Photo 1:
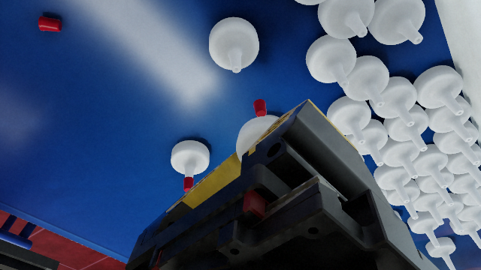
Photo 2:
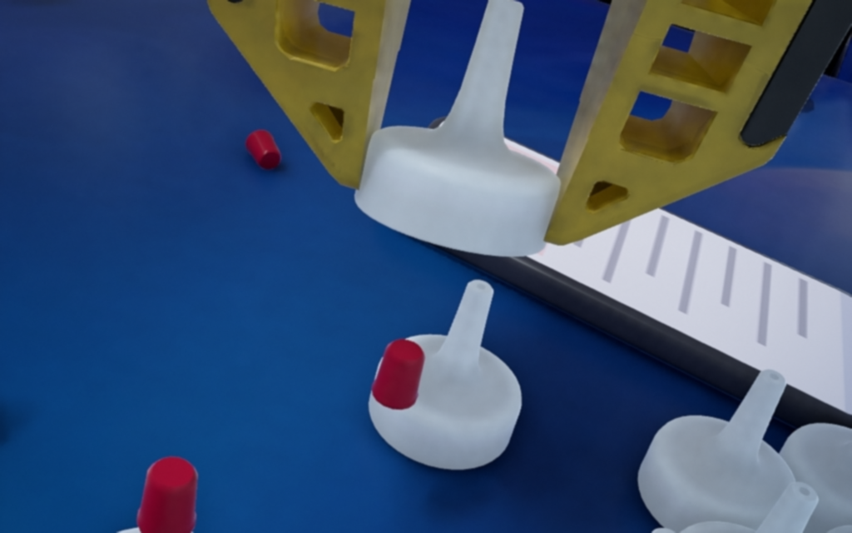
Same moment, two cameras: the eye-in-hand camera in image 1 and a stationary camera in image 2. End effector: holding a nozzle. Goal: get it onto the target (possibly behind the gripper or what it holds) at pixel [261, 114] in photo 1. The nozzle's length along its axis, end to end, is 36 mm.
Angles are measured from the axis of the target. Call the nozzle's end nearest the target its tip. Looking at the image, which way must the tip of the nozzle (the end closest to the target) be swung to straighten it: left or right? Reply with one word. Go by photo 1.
left
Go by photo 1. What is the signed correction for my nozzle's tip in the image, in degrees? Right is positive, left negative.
-10°
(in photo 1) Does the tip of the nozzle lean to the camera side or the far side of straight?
It leans to the far side, by 12°.
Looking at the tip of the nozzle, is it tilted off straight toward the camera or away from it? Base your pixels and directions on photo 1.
Away
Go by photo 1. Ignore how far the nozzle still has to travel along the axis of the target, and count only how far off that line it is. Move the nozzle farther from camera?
Yes
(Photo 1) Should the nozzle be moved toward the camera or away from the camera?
away from the camera
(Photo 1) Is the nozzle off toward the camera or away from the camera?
toward the camera
